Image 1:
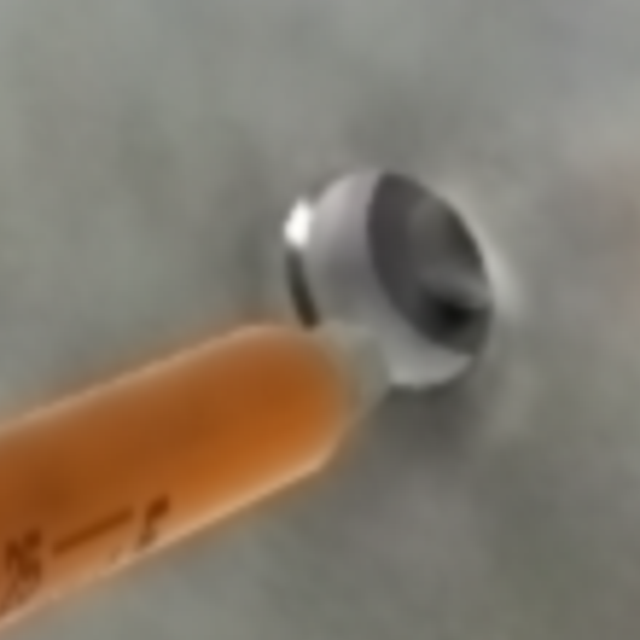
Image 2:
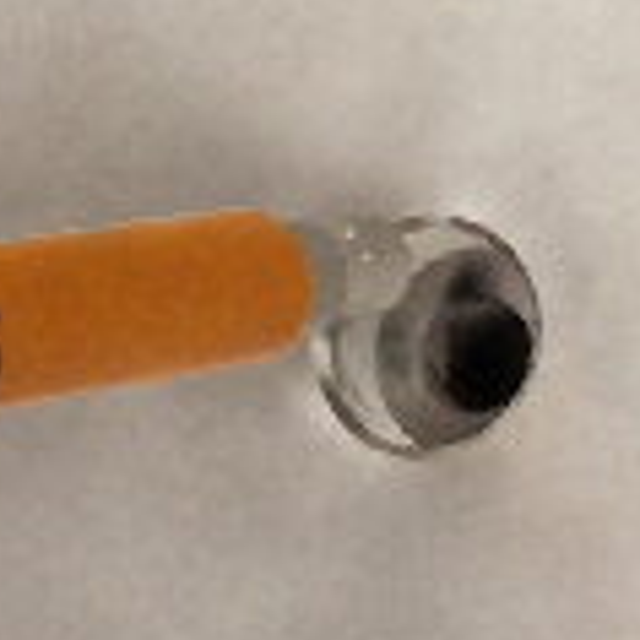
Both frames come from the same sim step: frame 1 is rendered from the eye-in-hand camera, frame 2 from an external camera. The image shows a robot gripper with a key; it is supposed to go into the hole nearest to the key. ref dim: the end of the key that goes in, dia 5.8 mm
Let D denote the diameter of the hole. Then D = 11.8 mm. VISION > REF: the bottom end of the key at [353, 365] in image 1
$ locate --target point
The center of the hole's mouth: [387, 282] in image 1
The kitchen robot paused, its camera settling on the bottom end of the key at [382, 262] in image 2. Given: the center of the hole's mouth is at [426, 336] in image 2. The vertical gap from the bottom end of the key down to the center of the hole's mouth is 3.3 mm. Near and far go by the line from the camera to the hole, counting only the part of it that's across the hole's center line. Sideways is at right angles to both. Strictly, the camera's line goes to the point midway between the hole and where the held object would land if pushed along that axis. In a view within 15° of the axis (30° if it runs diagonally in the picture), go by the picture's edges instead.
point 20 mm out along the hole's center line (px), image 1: [153, 388]
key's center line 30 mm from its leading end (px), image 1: [128, 466]
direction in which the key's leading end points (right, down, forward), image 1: [0.49, -0.02, 0.87]
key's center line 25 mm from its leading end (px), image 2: [72, 310]
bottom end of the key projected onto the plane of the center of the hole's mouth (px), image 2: [408, 272]
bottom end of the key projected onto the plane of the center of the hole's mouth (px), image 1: [390, 348]

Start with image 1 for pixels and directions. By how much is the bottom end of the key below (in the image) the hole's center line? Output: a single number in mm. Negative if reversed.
3.2

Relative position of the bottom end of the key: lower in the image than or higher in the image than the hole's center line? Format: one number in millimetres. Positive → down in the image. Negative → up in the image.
3.2

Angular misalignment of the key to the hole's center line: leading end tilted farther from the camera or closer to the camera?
farther

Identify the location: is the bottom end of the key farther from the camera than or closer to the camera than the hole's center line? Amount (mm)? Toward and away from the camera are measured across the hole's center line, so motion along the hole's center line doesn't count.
farther, 1.8 mm
